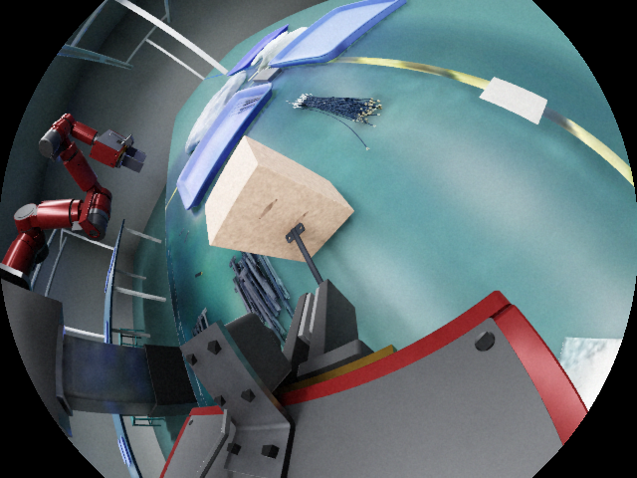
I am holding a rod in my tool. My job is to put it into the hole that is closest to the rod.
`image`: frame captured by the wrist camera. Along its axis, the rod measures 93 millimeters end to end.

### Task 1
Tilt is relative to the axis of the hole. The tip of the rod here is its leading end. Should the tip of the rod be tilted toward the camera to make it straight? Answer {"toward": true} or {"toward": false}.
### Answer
{"toward": false}

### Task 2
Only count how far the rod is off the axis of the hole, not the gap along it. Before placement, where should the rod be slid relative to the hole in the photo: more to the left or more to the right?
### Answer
It should be slid more to the right.

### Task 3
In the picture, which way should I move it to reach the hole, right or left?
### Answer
right

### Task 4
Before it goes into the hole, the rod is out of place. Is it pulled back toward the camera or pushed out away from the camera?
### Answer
Pushed out
